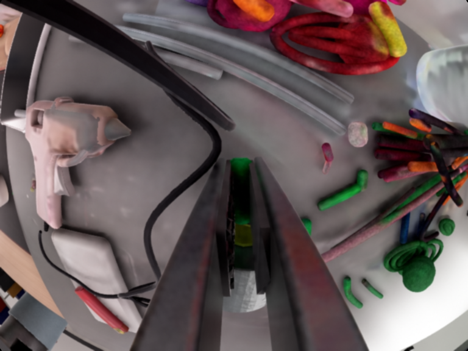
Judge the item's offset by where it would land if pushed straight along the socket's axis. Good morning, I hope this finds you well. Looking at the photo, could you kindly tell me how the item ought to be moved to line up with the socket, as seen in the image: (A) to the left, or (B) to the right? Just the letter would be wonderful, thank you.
B

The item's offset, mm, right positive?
-1.1 mm

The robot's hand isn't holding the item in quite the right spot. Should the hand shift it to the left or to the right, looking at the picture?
It should shift it to the right.

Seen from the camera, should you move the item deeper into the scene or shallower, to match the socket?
Deeper

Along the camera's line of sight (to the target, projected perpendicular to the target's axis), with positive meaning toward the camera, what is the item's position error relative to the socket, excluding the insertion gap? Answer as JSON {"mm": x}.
{"mm": 2.6}

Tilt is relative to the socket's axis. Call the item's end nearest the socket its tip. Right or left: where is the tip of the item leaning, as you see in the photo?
right

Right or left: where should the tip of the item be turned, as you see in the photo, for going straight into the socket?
left

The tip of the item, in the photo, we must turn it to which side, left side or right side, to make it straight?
left

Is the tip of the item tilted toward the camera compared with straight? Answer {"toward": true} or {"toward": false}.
{"toward": true}

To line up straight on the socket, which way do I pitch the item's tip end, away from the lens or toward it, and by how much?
Away from the lens, 6°
